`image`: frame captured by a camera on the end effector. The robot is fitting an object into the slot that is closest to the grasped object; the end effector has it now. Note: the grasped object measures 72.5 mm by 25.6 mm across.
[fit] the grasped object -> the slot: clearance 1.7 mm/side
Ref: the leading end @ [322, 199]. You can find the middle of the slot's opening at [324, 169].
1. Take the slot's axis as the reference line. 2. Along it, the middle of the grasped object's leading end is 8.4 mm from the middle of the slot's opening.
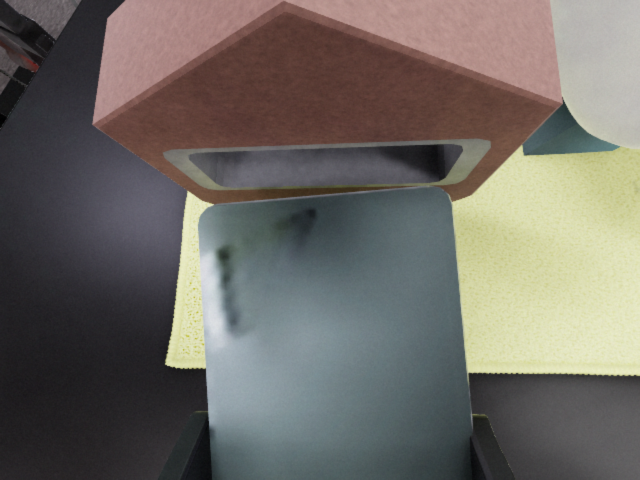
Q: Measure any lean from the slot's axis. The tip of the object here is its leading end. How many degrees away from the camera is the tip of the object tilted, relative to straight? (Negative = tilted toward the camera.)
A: -8°
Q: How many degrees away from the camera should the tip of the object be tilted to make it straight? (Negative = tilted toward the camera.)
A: 8°
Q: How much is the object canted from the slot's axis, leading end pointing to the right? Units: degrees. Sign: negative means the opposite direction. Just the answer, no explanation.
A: -5
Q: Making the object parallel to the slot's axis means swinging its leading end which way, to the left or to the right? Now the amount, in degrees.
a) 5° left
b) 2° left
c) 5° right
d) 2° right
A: c
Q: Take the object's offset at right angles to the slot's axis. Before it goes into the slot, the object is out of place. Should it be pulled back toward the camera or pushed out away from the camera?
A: Pulled back
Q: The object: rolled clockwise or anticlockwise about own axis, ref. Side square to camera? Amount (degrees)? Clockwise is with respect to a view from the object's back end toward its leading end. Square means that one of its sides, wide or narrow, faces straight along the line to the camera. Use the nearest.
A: 4° anticlockwise
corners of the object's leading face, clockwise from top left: [200, 203], [445, 182], [426, 196], [228, 213]
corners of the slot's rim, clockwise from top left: [181, 153], [468, 143], [442, 182], [221, 187]
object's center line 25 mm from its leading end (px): [328, 280]
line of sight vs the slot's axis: 68°
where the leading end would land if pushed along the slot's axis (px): [323, 173]
